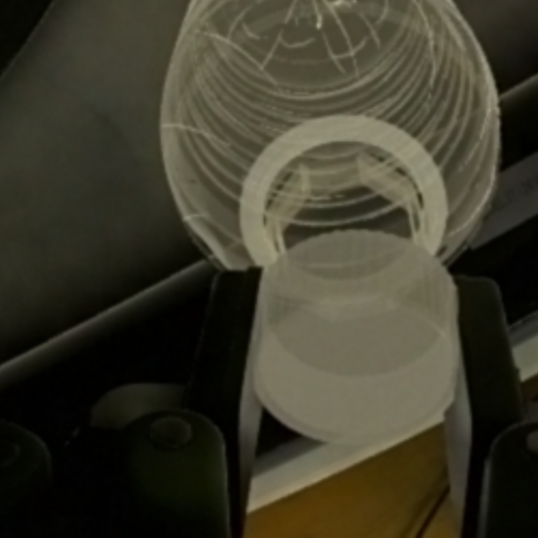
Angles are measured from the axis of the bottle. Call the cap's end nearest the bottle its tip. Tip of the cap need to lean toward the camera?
No
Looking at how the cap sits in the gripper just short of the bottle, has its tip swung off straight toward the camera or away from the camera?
Its tip has swung 9° toward the camera.
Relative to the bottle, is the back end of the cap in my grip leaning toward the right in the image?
No
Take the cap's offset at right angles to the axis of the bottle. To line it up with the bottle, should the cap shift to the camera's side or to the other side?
the camera's side
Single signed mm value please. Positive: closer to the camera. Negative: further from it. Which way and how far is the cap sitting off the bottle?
-7.1
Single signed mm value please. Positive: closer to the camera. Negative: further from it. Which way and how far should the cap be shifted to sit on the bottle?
7.1
